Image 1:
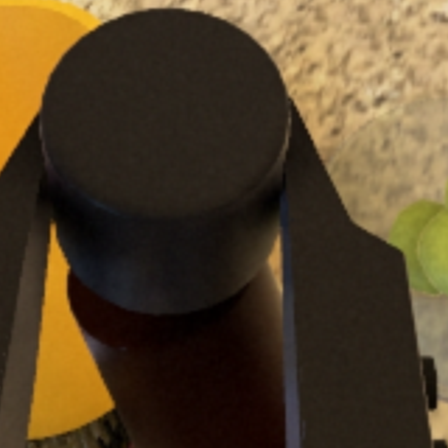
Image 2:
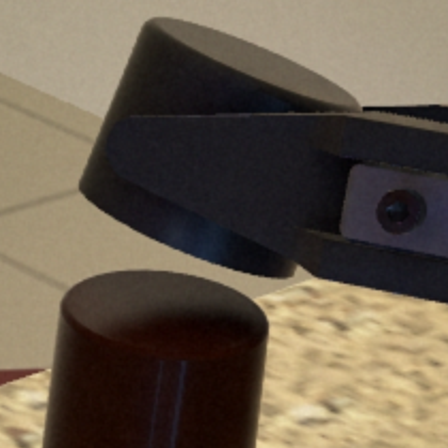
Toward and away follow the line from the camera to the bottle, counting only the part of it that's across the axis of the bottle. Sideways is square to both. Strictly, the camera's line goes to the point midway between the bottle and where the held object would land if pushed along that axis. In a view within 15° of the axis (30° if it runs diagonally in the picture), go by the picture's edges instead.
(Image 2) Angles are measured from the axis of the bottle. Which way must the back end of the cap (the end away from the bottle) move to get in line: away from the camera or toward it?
Toward it
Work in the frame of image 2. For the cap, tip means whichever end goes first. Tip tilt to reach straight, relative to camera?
10° away from the camera.
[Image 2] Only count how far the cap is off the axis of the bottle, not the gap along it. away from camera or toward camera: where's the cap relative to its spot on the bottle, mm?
away from camera, 3.8 mm
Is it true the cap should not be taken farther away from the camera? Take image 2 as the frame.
Yes
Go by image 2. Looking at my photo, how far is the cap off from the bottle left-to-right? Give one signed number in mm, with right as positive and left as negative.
+1.5 mm
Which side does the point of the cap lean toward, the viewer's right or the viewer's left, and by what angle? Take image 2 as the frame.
The viewer's left, 15°
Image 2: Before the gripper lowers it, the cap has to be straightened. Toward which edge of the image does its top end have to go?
Left
